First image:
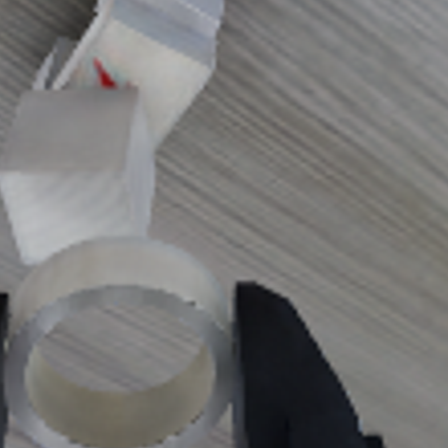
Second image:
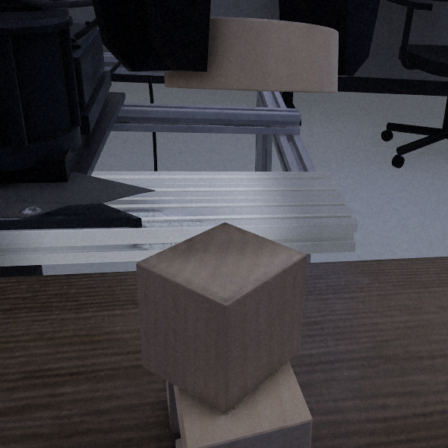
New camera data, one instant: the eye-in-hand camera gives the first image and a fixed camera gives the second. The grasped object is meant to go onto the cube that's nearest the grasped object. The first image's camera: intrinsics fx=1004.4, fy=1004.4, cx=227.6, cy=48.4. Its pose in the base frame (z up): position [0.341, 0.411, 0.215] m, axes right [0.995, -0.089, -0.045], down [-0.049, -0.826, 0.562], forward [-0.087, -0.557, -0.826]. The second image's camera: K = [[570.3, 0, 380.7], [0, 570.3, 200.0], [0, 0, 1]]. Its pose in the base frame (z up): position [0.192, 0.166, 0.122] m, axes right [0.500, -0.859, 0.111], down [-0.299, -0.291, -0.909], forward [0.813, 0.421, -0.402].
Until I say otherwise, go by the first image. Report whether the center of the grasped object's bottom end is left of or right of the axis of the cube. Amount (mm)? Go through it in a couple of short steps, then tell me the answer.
Leading end at (120, 325), cube at (71, 219)
Gap along the axis ≈ 37.6 mm
Pushed straight on, it lands at (143, 192)
Its miss has a component of 64.9 px right
Scale that way ≈ 4.45 px/mm
Offset = 64.9 / 4.45 = 14.6 mm
Final answer: Right, 14.6 mm

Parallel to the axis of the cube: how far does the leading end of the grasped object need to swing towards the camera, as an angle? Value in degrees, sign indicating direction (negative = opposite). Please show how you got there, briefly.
Leading end at (120, 325)
10 mm back along its center line: (120, 360)
If it were straight, that would be at (113, 368)
The difference has a component of 7.6 px towards the camera
At about 3.53 px/mm, that's 7.6 / 3.53 = 2.2 mm
Its back end leans asin(2.2 / 10) = 13° that way, so its leading end points away from the camera
Final answer: 13

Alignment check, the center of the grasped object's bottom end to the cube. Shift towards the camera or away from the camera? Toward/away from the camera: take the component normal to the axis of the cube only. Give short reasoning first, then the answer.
The first image: leading end at (120, 325), cube at (71, 219)
The second image: leading end at (254, 90), cube at (225, 257)
Let g be the gap along the axis, d the offset away from the first image's camera, and s the offset to the right in the first image
s ≈ 14.6 mm
In the first image it looks 17.3 mm out along the axis: 0.71 g + 0.7 d - 0.03 s = 17.3
In the second image it looks 41.6 mm out along the axis: 0.86 g - 0.44 d + 0.24 s = 41.6
Solving: g = 37.7 mm, d = -12.9 mm
Final answer: Away

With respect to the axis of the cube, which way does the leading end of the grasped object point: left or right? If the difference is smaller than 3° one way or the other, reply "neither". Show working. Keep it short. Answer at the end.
Leading end at (120, 325)
10 mm back along its center line: (120, 360)
If it were straight, that would be at (113, 368)
The difference has a component of 5.2 px right
At about 5.47 px/mm, that's 5.2 / 5.47 = 1.0 mm
Its back end leans asin(1.0 / 10) = 6° that way, so its leading end points left
Final answer: Left
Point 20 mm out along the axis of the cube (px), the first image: (54, 286)
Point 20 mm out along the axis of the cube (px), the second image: (225, 182)
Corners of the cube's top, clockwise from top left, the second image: (134, 260), (225, 219), (309, 253), (225, 305)
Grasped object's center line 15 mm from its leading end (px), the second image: (253, 27)
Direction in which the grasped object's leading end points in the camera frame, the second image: [-0.03, 0.98, 0.19]
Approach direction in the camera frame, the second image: [-0.11, 0.91, 0.40]
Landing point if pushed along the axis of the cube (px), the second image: (251, 223)

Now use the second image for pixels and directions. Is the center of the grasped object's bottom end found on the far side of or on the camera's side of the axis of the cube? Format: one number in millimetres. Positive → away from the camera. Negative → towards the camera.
18.2
